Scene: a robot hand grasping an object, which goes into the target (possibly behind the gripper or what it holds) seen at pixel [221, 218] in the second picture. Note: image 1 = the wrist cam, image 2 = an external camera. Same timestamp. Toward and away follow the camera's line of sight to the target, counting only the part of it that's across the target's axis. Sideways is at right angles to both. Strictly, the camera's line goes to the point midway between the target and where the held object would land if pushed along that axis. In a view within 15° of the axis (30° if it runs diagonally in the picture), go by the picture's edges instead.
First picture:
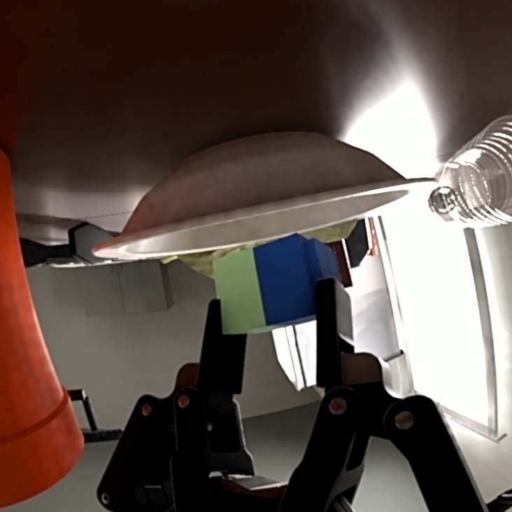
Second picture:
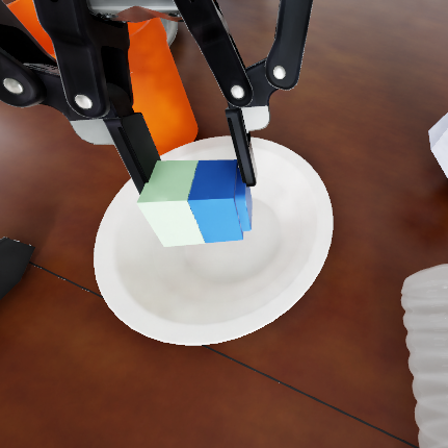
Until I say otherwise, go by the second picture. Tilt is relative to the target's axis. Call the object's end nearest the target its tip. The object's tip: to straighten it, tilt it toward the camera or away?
Away, by 10°.

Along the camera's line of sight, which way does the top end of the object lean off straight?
Away from the camera

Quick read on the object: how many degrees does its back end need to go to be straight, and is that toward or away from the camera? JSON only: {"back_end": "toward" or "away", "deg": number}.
{"back_end": "toward", "deg": 10}

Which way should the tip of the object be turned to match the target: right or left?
Right

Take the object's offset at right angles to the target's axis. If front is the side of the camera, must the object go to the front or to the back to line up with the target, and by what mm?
To the back, 3.0 mm.

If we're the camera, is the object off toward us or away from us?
toward us

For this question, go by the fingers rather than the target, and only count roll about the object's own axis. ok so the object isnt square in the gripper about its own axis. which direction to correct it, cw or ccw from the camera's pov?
ccw

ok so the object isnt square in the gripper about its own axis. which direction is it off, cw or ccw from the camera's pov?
cw

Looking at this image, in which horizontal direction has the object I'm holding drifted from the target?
To the left.

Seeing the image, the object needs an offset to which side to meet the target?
The right

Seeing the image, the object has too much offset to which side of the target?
The left
